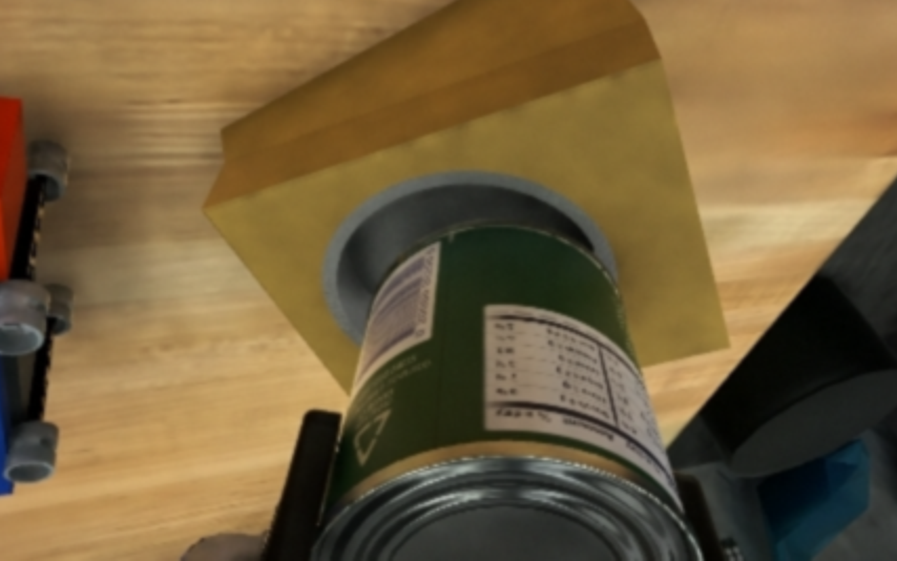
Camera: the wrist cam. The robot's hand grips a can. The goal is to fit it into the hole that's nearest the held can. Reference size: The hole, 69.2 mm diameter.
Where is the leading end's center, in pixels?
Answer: (496, 331)

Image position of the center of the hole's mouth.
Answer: (469, 291)

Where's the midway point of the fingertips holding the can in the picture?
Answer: (497, 445)

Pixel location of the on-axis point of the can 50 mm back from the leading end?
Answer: (500, 482)

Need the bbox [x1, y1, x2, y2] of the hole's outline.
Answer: [336, 184, 602, 375]

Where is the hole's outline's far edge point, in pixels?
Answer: (470, 376)

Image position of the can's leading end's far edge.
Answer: (495, 427)

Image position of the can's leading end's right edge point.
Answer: (624, 331)

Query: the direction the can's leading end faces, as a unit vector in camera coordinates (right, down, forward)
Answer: [0.00, -0.47, 0.88]

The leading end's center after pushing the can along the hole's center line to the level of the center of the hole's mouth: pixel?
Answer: (495, 308)

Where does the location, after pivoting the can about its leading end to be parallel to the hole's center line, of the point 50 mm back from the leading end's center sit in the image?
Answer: (499, 513)

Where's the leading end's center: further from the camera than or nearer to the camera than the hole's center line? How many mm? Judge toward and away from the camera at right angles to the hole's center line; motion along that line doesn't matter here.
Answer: further, 6.5 mm

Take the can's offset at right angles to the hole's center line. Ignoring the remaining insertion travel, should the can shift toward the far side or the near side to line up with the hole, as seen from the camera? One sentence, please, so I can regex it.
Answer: It should shift toward the near side.

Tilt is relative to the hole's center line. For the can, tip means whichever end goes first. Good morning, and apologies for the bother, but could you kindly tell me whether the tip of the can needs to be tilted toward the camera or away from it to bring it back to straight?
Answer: Toward

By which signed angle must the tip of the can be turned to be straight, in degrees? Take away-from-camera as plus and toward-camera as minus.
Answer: -11°
